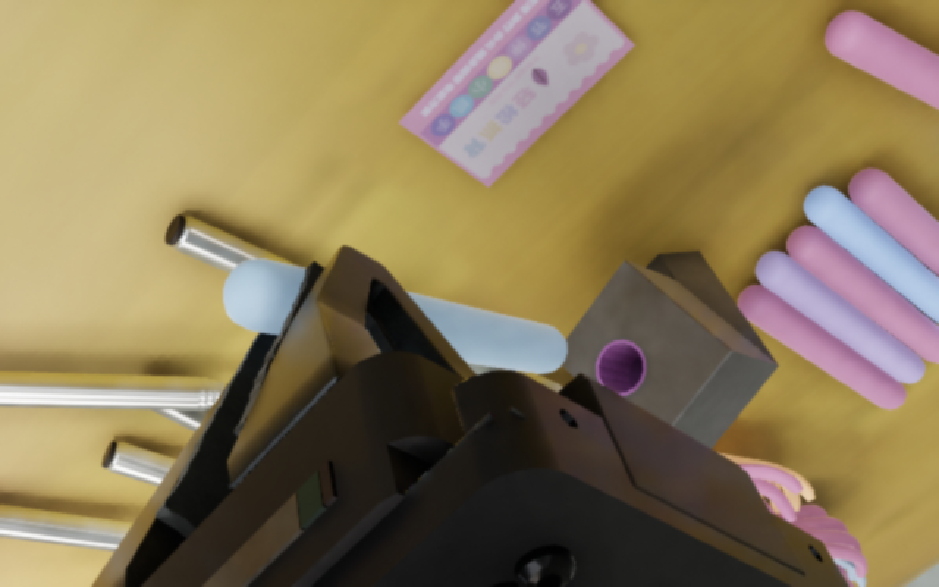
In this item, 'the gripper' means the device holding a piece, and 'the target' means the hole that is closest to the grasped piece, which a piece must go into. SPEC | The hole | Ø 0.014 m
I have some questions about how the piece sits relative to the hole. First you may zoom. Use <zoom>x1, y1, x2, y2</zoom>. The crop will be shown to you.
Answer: <zoom>400, 200, 670, 470</zoom>
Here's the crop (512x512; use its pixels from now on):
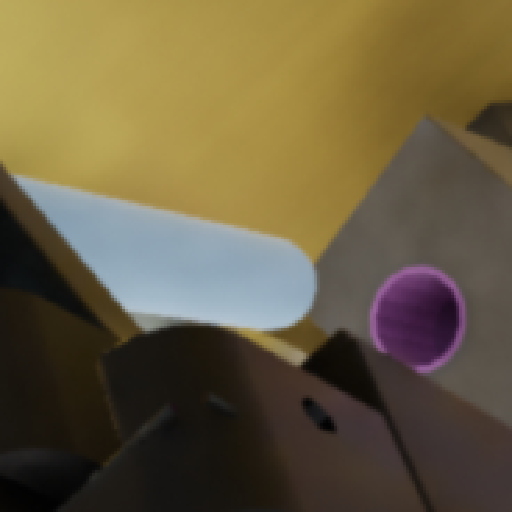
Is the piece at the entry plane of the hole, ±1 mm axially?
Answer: No
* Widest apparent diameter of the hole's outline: 95 px
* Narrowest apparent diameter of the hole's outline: 83 px
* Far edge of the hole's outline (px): [376, 309]
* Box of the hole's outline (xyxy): [375, 272, 459, 366]
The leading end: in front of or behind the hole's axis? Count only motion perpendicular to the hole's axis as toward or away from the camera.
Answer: Behind
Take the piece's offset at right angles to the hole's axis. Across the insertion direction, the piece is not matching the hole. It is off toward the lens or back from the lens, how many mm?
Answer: Back from the lens, 2.5 mm.
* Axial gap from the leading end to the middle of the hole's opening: 34.0 mm
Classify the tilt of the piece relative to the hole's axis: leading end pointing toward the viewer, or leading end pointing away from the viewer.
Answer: Away
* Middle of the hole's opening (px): [417, 319]
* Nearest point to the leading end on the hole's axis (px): [296, 290]
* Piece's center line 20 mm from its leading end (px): [203, 270]
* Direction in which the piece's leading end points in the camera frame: [0.56, 0.14, 0.82]
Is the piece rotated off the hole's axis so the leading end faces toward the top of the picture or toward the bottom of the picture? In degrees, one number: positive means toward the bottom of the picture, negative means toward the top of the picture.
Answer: -1.4
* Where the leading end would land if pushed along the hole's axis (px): [403, 315]
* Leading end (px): [281, 285]
